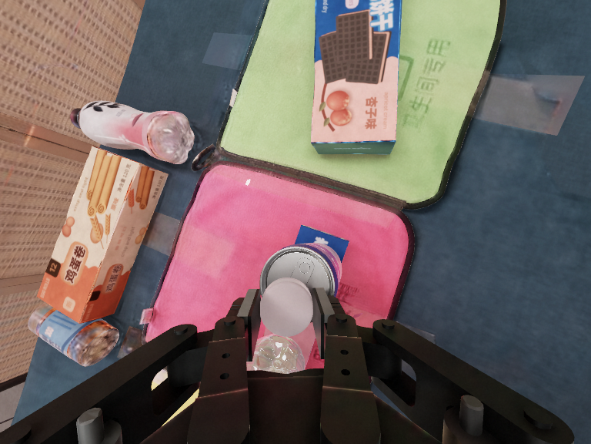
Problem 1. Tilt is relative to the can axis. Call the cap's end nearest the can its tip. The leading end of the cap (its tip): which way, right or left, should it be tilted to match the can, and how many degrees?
Right, 13°
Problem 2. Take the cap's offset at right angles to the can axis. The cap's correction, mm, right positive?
5 mm
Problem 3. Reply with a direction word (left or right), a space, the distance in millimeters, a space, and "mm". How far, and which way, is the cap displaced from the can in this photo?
left 5 mm
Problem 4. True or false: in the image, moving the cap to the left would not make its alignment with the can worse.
False
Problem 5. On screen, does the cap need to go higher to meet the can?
Yes
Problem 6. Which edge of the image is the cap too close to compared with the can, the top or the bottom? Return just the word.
bottom
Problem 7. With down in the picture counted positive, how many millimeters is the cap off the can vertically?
11 mm
